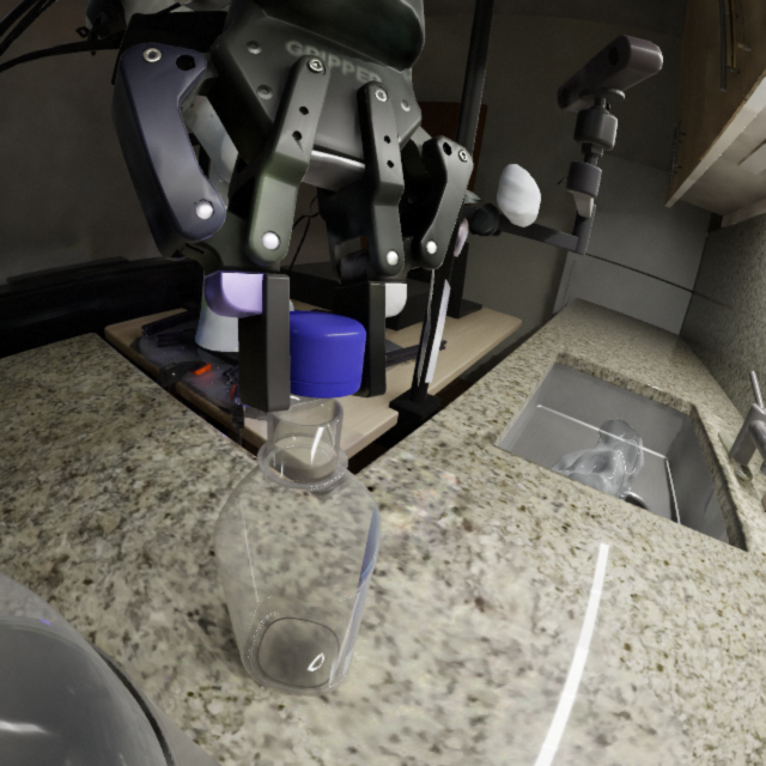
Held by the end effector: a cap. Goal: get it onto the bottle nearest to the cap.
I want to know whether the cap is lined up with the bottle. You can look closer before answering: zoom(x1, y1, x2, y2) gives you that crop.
zoom(200, 290, 390, 480)
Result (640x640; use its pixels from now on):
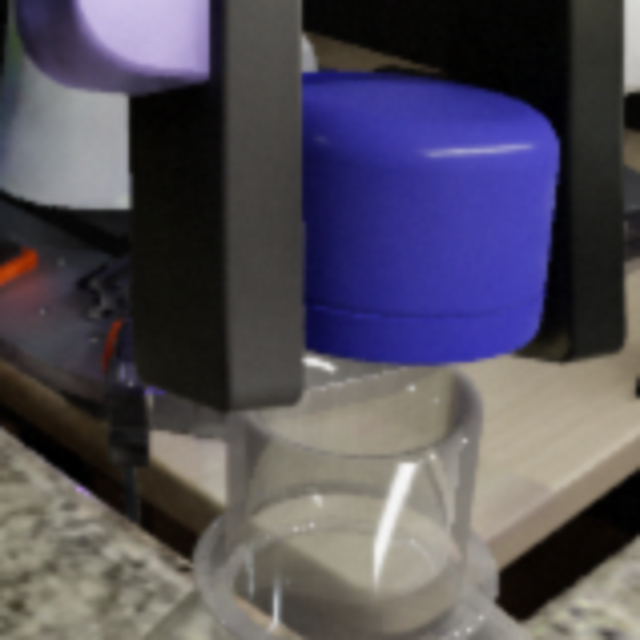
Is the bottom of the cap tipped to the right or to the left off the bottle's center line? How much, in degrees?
left, 1°
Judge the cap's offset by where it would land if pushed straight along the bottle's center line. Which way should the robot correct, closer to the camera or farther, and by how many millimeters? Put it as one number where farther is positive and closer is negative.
+1.6 mm
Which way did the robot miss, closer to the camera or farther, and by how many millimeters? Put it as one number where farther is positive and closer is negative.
-1.6 mm
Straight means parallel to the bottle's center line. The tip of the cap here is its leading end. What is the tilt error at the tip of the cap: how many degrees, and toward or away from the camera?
7° toward the camera
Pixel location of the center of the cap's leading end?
x=379, y=306
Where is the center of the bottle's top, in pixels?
x=356, y=396
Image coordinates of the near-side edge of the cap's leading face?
x=376, y=365
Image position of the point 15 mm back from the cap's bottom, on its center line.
x=397, y=148
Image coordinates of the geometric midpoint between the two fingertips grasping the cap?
x=385, y=375
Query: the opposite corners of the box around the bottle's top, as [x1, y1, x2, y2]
[229, 336, 481, 465]
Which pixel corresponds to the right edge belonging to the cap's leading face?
x=538, y=322
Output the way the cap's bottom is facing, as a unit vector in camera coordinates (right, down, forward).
[-0.16, 0.94, 0.31]
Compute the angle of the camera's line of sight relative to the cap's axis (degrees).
71°
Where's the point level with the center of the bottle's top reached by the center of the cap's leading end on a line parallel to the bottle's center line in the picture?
x=371, y=405
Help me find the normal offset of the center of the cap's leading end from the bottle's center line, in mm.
2.2 mm
